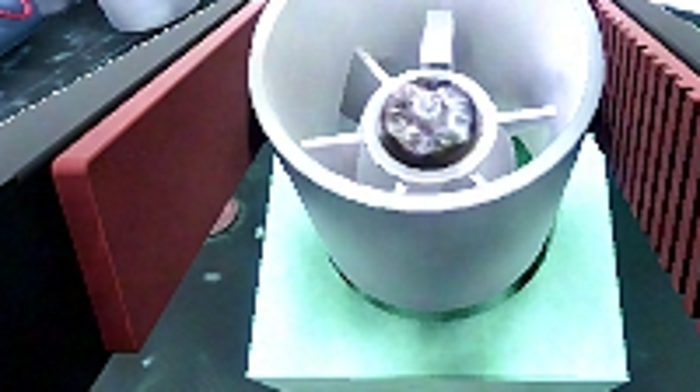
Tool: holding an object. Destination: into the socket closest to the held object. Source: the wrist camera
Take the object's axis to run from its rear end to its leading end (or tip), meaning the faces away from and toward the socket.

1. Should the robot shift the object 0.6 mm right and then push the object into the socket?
Not yet. Swing the object's rear end 3 degrees closer to the camera, pivoting on its leading end. Then make that move, and push it straight in.
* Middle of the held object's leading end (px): [433, 194]
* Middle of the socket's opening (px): [436, 200]
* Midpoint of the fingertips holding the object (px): [427, 49]
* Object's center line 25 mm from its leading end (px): [430, 141]
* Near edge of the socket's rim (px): [452, 321]
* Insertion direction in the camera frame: [0.06, 0.42, 0.91]
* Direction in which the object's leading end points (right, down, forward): [0.03, 0.47, 0.88]
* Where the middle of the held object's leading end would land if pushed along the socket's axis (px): [434, 199]
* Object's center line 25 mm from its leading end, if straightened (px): [427, 146]
